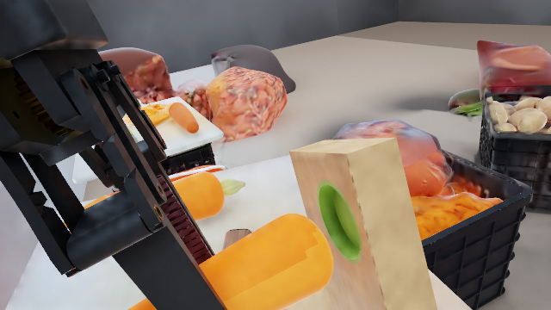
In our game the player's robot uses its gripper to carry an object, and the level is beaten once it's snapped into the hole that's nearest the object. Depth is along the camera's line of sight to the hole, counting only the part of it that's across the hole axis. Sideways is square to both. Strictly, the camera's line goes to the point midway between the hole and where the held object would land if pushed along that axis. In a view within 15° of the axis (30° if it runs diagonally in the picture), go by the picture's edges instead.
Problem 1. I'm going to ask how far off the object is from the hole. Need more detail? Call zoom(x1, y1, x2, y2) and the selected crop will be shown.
zoom(190, 100, 400, 310)
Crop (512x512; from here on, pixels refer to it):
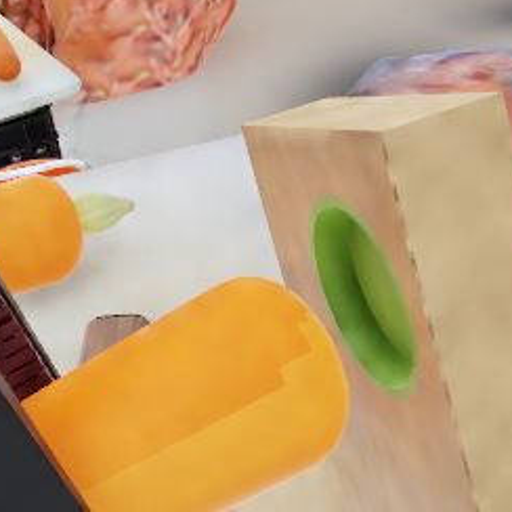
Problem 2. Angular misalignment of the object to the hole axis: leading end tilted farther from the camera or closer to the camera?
closer
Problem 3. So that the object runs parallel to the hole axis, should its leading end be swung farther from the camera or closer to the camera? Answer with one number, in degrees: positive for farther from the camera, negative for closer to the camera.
5.9
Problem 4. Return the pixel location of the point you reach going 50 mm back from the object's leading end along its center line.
(132, 443)
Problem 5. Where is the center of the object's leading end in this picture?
(324, 341)
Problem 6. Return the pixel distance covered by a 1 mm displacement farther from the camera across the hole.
1.6
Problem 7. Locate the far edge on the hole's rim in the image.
(330, 309)
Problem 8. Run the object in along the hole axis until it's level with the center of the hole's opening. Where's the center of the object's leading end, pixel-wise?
(362, 326)
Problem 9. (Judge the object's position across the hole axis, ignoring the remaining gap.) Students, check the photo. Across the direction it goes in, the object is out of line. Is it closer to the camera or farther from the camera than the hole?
Farther
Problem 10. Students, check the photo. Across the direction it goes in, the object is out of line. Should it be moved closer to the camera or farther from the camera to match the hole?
Closer
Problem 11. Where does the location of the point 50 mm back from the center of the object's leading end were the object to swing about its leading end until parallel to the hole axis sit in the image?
(124, 421)
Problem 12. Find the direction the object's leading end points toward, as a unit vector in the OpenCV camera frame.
[0.89, -0.41, 0.19]
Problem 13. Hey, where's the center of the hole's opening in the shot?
(358, 296)
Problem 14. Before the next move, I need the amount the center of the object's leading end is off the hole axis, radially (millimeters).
9 mm
